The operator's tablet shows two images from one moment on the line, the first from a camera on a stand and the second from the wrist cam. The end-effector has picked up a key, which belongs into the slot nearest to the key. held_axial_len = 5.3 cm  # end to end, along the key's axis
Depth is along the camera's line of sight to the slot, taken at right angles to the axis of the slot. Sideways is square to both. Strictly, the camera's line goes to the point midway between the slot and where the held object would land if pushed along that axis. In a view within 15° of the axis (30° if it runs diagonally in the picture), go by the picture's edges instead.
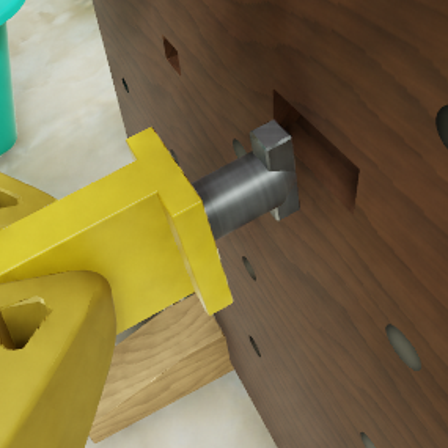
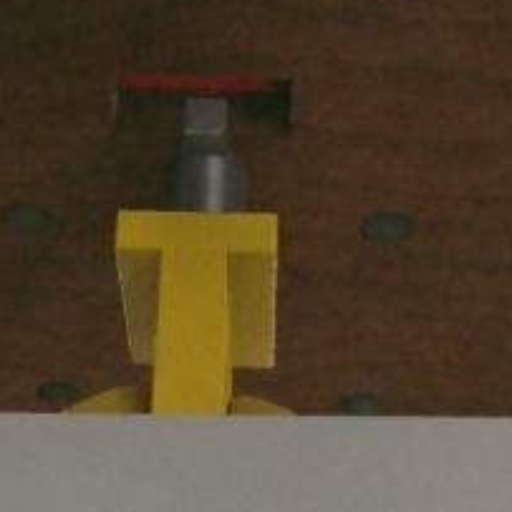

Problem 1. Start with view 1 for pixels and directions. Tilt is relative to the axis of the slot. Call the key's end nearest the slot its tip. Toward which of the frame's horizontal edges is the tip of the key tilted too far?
Toward the top edge
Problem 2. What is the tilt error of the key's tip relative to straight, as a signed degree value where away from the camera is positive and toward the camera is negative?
-4°
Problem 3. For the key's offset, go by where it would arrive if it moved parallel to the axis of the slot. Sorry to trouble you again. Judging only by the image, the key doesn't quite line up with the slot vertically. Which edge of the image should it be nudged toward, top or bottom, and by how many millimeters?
Top, 0.9 mm
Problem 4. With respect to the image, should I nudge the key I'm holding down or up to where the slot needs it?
up
